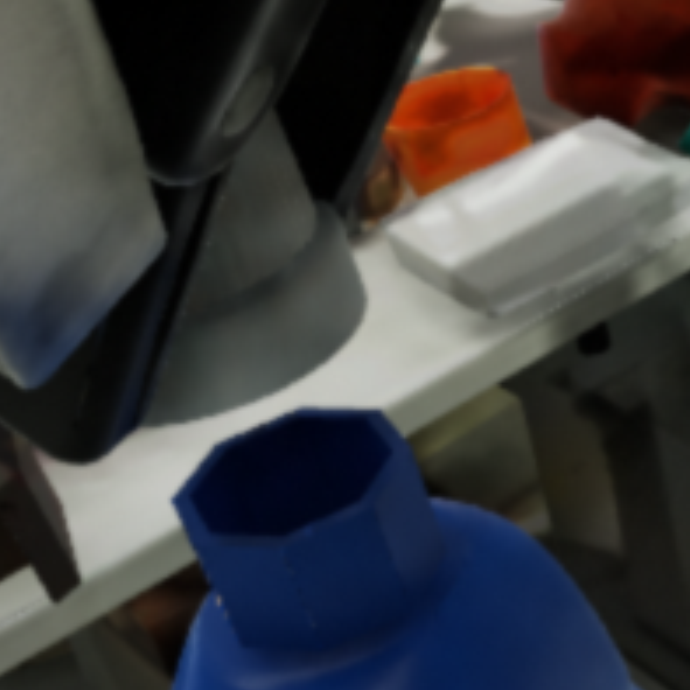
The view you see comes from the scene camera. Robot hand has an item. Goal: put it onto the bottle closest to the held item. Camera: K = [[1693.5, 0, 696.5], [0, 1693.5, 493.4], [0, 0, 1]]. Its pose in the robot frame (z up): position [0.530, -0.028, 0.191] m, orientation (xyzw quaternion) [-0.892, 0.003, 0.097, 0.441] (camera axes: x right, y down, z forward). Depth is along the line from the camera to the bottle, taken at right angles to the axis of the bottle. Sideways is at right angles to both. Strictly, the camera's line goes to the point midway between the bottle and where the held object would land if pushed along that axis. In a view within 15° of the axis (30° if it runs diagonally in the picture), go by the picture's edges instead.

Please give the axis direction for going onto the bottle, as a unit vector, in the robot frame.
[0.00, 0.00, -1.00]
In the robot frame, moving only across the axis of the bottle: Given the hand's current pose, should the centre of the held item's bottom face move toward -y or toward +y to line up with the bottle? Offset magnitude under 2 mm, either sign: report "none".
-y
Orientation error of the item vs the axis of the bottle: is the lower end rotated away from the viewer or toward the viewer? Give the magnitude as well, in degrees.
0°
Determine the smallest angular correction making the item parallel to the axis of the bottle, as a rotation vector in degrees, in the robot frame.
[0, 0, 0]
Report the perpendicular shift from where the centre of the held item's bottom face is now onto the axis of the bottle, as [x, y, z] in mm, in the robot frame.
[3.8, -3.5, 0.0]
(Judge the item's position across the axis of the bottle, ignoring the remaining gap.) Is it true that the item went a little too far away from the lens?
Yes
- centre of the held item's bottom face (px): (214, 343)
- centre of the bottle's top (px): (290, 473)
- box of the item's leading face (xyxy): [57, 263, 368, 435]
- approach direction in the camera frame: [0.17, 0.79, 0.59]
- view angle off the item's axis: 63°
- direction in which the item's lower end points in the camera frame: [0.18, 0.79, 0.59]
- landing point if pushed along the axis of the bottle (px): (259, 452)
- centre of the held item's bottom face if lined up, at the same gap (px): (246, 362)
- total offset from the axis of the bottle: 5.1 mm
